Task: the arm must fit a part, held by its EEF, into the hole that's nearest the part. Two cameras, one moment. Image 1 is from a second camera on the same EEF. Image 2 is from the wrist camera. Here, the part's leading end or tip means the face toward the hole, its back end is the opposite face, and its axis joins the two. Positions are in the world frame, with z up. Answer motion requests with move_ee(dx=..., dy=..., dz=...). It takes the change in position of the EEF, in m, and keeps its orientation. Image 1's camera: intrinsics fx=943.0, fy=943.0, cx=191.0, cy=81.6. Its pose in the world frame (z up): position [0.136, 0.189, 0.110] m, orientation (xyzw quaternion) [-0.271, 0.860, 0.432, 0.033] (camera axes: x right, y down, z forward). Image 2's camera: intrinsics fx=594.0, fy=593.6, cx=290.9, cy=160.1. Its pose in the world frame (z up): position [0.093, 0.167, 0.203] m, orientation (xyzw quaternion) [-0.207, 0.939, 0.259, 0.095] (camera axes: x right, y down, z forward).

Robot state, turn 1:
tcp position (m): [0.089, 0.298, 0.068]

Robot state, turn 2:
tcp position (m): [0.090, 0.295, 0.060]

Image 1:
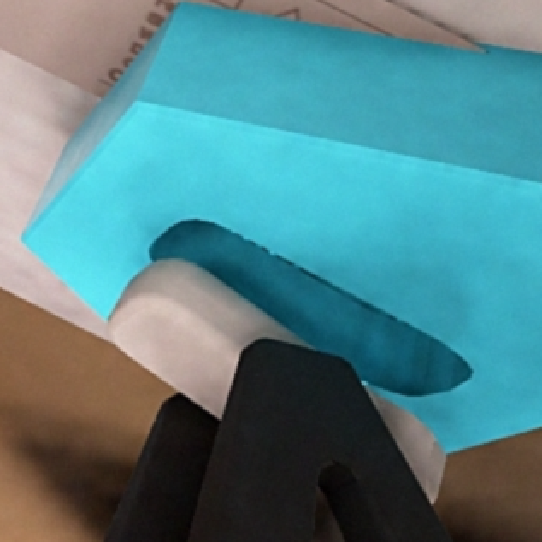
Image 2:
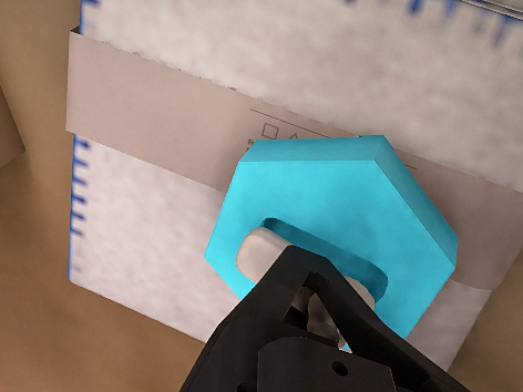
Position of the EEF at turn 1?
[0.089, 0.298, 0.068]
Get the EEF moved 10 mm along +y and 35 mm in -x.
move_ee(dx=-0.035, dy=0.010, dz=0.000)
